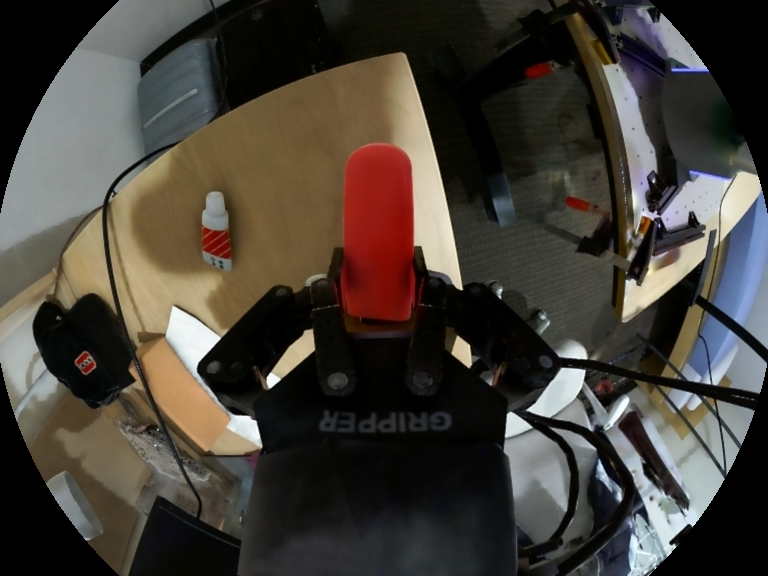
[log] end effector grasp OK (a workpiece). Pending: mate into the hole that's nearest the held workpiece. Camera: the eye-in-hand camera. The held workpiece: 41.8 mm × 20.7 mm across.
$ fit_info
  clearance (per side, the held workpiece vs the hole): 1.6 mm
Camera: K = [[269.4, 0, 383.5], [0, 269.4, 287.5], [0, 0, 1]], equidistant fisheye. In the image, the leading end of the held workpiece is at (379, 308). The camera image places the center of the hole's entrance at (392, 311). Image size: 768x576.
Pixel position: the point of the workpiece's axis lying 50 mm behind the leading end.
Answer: (379, 242)

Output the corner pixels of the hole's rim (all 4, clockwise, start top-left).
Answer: (360, 300), (421, 298), (427, 322), (359, 325)

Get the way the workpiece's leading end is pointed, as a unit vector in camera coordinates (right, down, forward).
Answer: [0.00, 0.80, 0.60]

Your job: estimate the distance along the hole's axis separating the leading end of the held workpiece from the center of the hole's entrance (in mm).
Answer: 5.0 mm

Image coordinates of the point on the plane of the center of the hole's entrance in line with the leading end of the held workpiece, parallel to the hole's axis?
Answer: (379, 313)

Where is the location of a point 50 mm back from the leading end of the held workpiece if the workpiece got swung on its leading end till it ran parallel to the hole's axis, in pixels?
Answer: (379, 245)

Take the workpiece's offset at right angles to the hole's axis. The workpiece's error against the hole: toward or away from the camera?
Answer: Toward

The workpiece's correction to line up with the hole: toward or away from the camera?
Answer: Away

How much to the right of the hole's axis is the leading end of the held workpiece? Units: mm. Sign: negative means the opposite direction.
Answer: -8.7

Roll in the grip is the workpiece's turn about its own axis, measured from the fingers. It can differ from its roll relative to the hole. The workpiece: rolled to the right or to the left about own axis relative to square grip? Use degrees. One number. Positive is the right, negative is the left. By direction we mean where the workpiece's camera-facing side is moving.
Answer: -9

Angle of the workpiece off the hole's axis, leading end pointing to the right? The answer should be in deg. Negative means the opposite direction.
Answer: 0

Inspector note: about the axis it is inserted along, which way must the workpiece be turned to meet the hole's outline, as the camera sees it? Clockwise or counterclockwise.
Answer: counterclockwise

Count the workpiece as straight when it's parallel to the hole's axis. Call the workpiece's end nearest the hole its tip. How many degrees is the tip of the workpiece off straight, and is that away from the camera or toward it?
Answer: 4°, toward the camera

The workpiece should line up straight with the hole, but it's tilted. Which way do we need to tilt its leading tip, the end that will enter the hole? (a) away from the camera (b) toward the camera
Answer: a

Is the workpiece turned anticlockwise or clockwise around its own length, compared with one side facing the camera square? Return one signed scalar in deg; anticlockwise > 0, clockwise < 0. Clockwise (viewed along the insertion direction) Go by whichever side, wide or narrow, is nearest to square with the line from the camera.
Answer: -9
